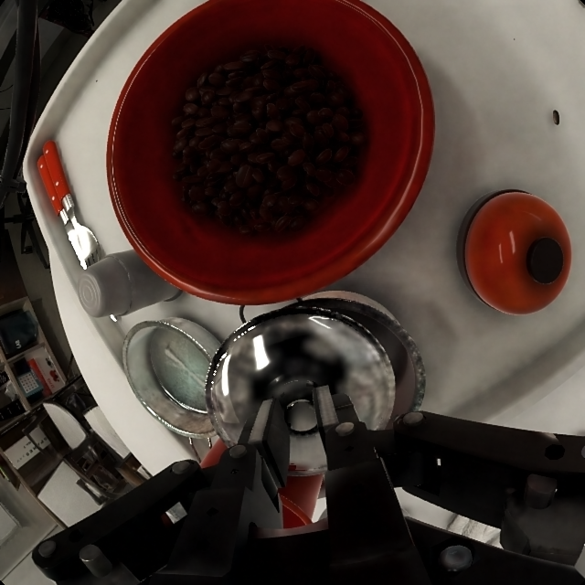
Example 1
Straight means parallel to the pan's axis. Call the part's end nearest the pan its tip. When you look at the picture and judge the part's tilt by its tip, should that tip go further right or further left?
The tip should go further right.

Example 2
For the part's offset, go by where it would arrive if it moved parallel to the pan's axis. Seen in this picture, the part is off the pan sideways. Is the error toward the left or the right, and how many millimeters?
Toward the left, 11.3 mm

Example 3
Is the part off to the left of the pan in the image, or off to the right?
It's off to the left.

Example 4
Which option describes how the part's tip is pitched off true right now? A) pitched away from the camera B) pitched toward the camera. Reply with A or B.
A
